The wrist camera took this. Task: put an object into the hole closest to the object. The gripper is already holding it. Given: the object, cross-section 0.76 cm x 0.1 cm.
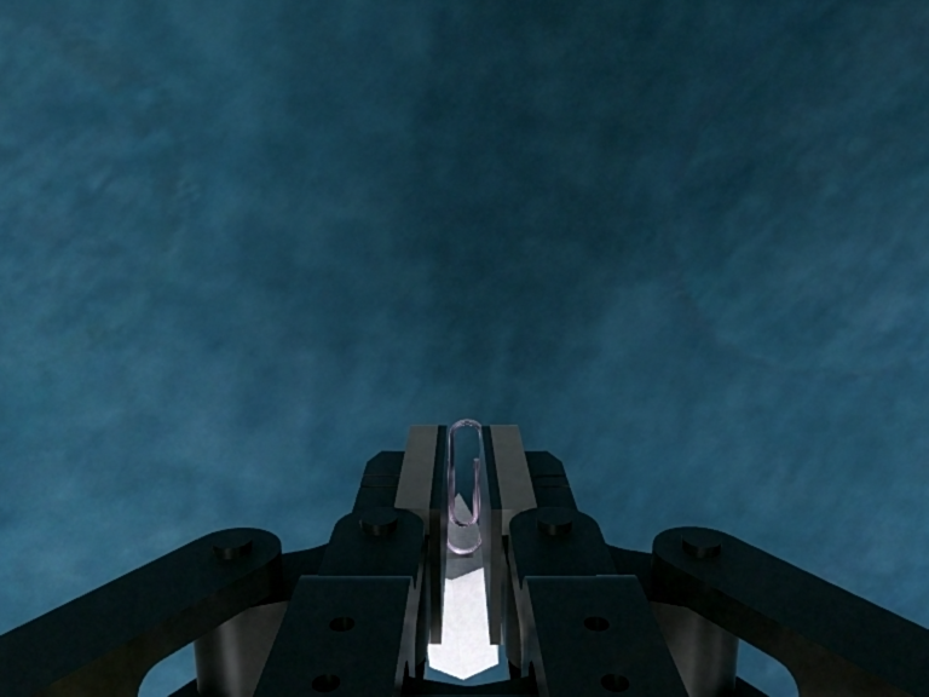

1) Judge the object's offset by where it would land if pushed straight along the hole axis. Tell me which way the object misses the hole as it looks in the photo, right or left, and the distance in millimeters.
Right, 2 millimeters
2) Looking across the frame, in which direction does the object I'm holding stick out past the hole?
To the right.
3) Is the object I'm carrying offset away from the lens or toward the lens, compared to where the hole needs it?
It's offset toward the lens.
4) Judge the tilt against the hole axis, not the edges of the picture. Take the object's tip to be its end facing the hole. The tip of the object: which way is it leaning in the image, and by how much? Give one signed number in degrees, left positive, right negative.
5°
